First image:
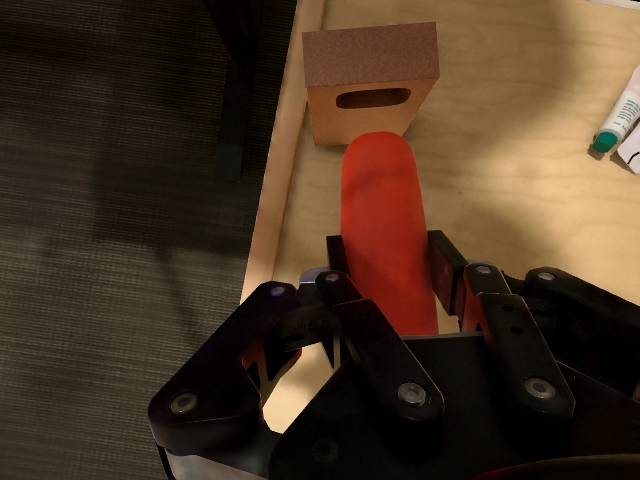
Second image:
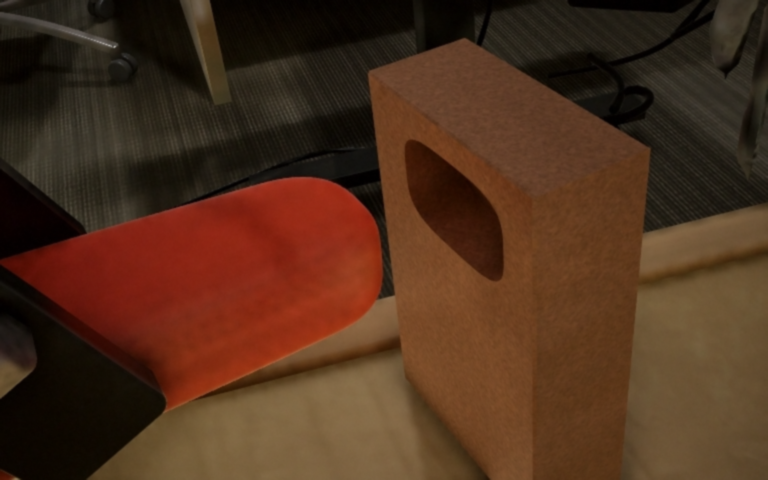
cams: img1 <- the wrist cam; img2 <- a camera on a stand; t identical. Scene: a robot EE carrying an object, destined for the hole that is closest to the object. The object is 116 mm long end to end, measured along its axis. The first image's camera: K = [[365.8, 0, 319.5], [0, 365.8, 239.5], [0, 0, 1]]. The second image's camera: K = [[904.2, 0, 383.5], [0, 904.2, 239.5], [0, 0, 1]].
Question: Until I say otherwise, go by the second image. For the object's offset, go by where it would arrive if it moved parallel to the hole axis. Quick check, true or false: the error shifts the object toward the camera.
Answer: True
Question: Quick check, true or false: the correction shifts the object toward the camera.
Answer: False
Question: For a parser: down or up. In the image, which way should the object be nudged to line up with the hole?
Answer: down
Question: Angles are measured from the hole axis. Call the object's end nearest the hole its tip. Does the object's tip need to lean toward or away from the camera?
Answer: It needs to lean toward the camera.
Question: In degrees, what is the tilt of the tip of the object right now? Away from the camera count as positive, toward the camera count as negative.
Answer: +2°
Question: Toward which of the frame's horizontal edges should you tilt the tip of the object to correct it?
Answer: Toward the top edge
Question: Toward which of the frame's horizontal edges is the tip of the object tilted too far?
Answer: Toward the bottom edge
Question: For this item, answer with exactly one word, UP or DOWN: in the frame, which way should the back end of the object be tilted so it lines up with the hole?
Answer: DOWN
